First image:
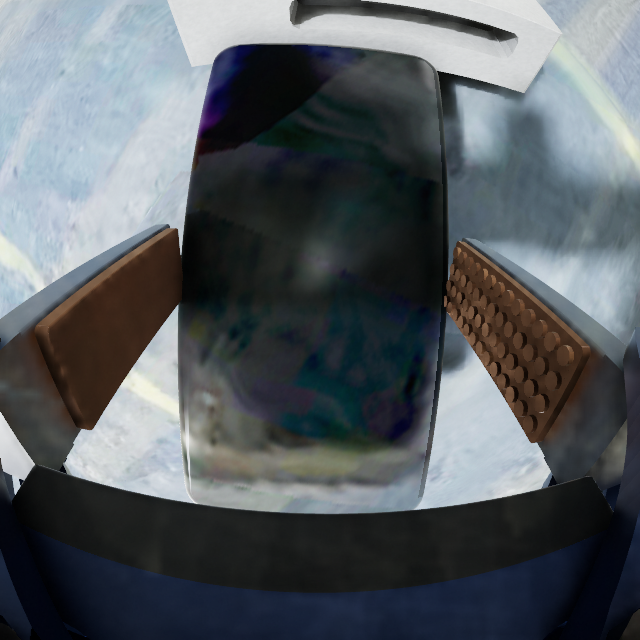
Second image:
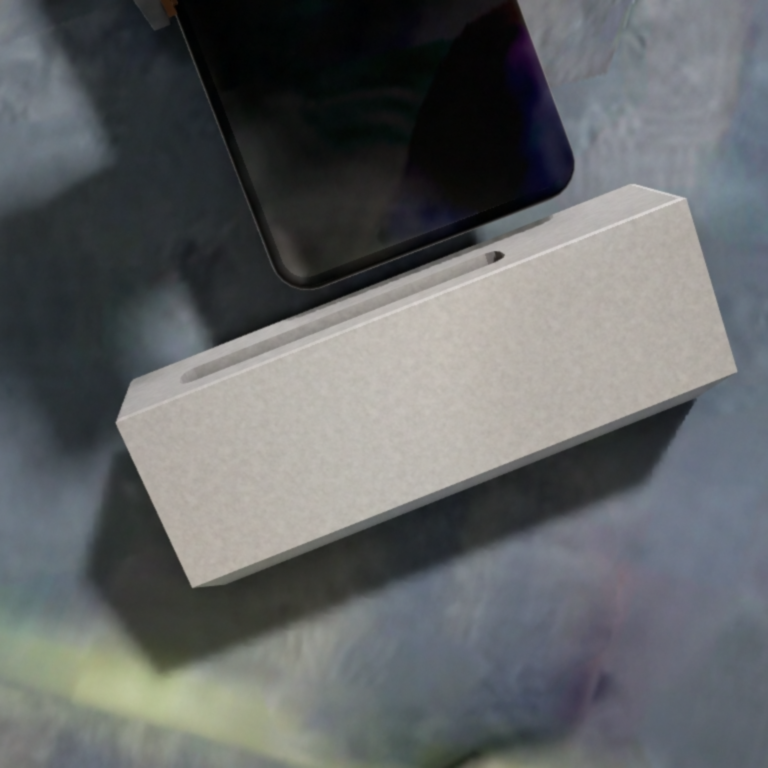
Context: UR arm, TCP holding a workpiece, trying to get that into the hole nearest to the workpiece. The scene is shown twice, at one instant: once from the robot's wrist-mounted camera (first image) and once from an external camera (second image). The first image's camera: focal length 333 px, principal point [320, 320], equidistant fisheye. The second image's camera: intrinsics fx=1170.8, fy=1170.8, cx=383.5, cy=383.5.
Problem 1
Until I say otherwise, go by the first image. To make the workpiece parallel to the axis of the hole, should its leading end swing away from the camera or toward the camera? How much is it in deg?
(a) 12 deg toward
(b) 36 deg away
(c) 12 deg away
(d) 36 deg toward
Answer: c
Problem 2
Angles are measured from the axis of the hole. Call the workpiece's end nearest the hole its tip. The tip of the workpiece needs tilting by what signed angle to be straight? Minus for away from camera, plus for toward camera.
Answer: -12°
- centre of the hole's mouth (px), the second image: [341, 316]
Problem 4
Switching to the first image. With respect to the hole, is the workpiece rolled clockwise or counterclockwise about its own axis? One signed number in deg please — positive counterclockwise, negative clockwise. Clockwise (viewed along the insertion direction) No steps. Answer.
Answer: -2
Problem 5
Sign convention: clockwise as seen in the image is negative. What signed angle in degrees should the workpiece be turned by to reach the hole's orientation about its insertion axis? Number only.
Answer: 2
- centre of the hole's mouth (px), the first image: [410, 22]
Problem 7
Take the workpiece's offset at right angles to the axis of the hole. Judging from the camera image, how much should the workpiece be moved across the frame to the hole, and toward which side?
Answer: 30 mm toward the right
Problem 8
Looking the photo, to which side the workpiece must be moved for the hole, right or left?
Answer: Right
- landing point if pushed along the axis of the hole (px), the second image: [442, 264]
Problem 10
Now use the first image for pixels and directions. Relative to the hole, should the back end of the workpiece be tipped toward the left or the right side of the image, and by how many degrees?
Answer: Toward the right side, 3 degrees
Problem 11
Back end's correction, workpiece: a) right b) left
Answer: a
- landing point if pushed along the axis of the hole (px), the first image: [327, 42]
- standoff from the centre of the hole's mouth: 5 mm
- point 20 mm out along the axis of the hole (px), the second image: [310, 236]
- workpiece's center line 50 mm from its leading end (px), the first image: [320, 170]
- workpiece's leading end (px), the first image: [327, 49]
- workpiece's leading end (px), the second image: [434, 244]
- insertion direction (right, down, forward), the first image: [0.04, -0.98, 0.17]
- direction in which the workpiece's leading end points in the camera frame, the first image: [0.05, -1.00, -0.05]
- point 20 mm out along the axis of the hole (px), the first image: [418, 51]
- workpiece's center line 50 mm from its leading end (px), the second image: [361, 49]
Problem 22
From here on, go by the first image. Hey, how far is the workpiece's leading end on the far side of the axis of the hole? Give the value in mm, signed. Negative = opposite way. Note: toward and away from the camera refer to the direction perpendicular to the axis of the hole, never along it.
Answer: 7
